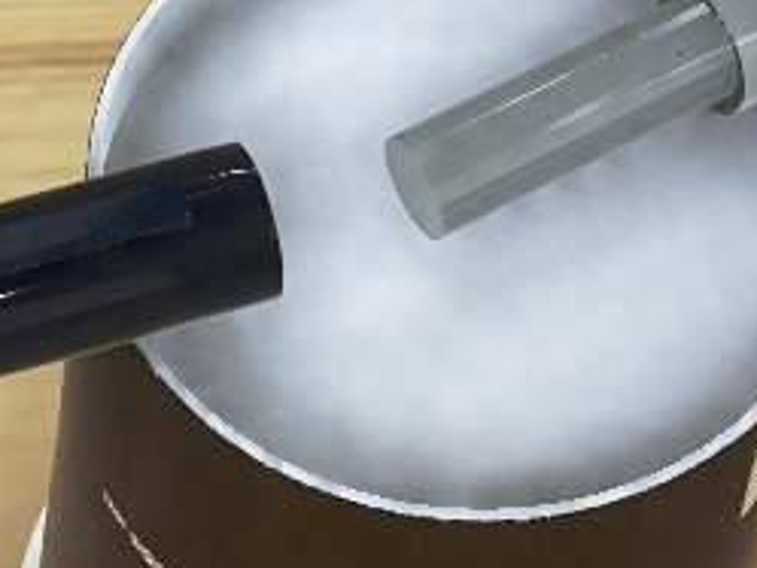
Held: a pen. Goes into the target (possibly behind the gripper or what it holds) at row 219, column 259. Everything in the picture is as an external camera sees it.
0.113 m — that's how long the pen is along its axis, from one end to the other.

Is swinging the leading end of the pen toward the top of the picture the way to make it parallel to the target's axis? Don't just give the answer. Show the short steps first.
Leading end at x=413, y=189
20 mm back along its center line: x=630, y=82
If it were straight, that would be at x=650, y=123
The difference has a component of 45.2 px toward the top of the picture
At about 12.62 px/mm, that's 45.2 / 12.62 = 3.6 mm
Its back end leans asin(3.6 / 20) = 10° that way, so its leading end points toward the bottom of the picture
Final answer: yes
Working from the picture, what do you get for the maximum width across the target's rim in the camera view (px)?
137 px
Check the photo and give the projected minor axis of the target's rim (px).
24 px
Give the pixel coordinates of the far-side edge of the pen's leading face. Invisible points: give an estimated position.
x=397, y=193
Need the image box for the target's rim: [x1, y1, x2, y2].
[238, 153, 281, 284]
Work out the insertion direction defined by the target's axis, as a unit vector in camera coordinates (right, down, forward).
[-0.95, 0.27, -0.16]
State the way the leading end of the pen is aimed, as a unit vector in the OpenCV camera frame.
[-0.88, 0.43, -0.20]
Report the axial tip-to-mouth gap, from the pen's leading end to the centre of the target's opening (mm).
12.8 mm
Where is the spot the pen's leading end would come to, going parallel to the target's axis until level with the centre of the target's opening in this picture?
x=256, y=232
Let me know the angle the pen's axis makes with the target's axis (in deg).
11°
